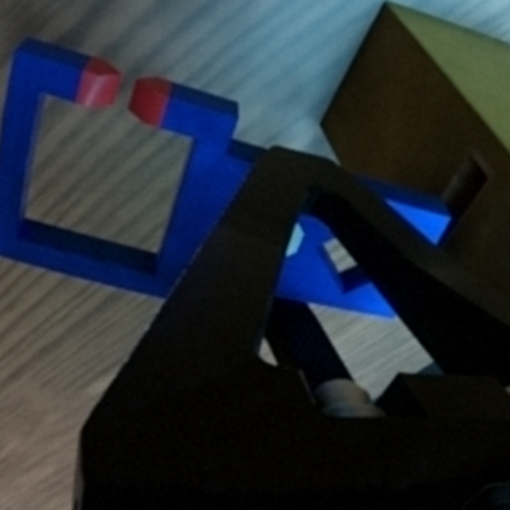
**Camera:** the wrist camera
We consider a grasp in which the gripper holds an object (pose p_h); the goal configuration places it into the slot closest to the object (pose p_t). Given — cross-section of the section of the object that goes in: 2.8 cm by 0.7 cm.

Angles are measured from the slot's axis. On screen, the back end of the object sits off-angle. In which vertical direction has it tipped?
Up

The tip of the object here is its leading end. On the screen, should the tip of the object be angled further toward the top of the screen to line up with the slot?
Yes

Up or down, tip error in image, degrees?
Down 10°

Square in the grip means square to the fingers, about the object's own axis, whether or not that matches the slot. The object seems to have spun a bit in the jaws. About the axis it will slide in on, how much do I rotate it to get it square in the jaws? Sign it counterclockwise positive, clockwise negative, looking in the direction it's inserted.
-7°

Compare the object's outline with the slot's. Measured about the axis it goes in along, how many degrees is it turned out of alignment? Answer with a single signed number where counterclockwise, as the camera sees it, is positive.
+8 degrees

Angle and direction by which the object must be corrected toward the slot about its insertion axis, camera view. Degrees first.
8° clockwise

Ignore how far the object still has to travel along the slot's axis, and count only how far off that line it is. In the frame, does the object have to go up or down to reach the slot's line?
It has to go up in the frame.

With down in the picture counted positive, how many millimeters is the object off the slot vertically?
10.1 mm

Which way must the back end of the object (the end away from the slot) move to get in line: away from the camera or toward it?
Toward it

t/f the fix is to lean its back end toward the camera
true

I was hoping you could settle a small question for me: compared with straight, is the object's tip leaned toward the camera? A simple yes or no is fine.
Yes
